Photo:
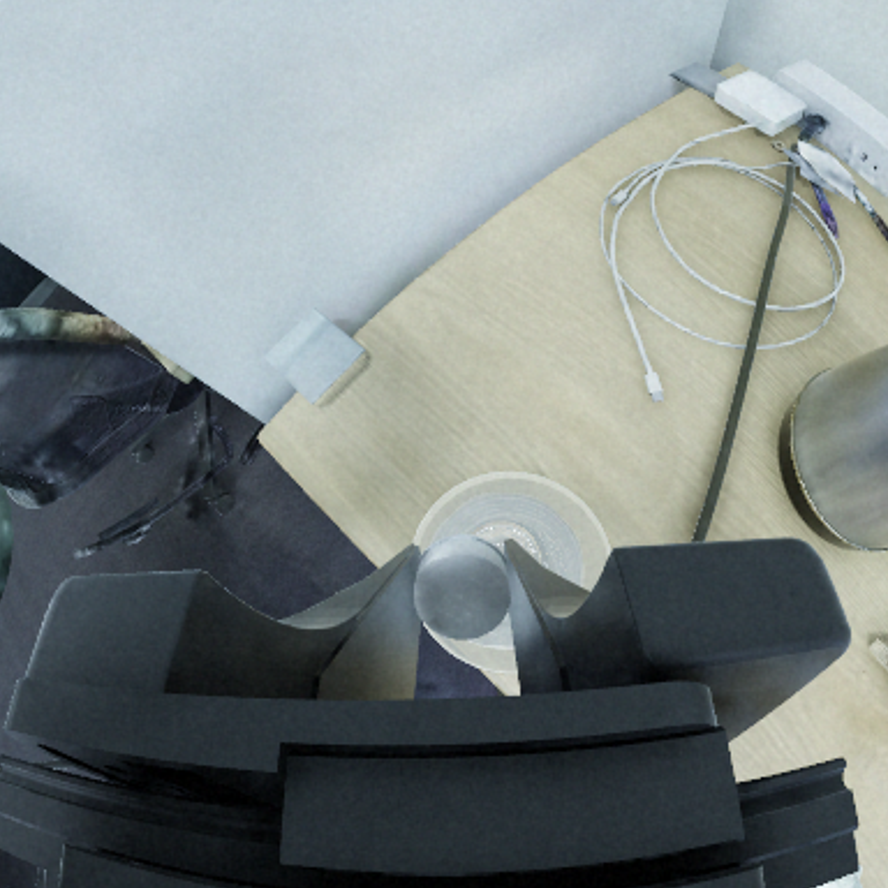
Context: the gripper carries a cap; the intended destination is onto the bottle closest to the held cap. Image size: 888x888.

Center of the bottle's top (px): [500, 561]
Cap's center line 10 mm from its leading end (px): [462, 595]
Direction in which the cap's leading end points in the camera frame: [0.02, -0.35, 0.94]

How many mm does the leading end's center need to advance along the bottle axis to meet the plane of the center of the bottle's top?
Hard to tell when looking along the axis: about 4 to 20 mm. A look from the side would help.
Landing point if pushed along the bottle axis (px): [466, 581]

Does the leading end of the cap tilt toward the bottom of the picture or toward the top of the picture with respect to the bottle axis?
Up

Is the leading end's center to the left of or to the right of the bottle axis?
Left

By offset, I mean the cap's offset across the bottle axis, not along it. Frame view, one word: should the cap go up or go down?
up

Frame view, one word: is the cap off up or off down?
down

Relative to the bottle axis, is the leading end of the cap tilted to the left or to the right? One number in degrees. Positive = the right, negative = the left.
-4.7
